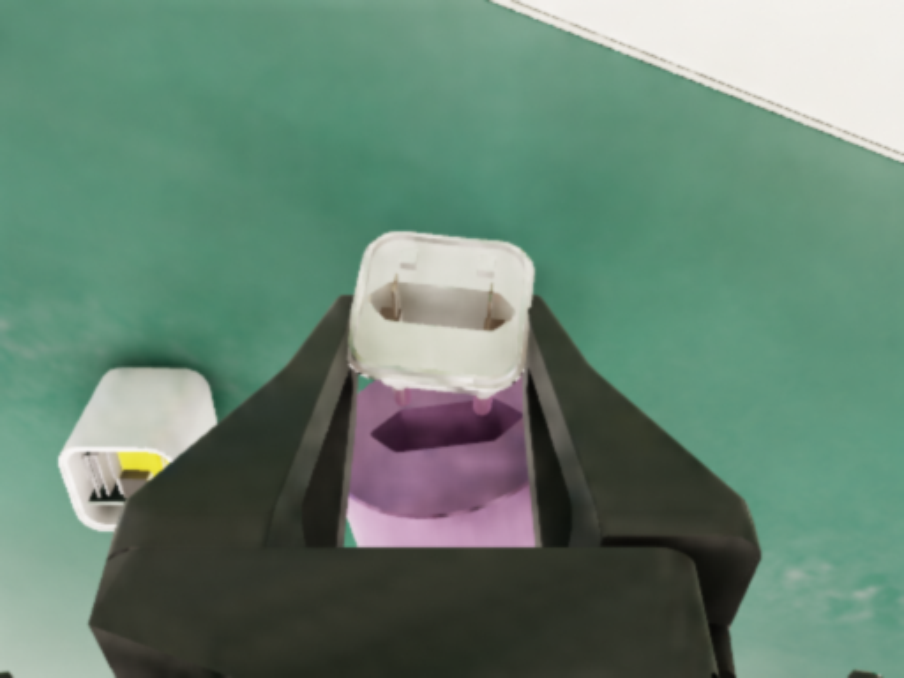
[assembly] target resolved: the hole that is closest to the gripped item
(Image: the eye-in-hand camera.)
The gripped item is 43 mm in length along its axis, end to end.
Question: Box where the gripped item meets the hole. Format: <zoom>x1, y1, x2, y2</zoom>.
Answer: <zoom>310, 100, 690, 480</zoom>
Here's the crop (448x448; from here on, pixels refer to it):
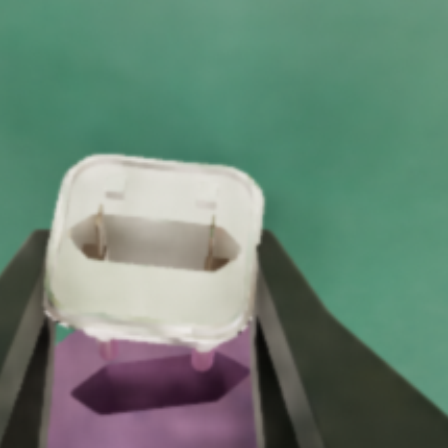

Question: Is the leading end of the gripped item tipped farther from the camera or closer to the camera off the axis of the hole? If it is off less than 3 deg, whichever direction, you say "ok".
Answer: Farther

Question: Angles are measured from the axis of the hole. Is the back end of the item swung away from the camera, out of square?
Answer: No

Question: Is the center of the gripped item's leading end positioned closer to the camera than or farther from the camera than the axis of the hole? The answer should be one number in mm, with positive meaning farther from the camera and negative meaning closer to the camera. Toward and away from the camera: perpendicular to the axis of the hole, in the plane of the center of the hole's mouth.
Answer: 0.7

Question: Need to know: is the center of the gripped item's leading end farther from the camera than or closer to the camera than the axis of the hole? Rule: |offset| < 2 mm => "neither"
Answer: neither

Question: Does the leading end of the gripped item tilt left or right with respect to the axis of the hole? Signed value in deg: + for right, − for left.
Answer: -6.4

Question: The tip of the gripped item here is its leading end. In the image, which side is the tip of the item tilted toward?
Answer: Left
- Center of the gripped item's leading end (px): [155, 361]
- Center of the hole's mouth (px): [159, 382]
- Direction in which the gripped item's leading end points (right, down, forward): [0.00, 0.53, 0.85]
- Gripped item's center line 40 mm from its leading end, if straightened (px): [110, 182]
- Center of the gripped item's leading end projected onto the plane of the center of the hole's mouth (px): [160, 379]
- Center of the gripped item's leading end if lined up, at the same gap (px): [154, 363]
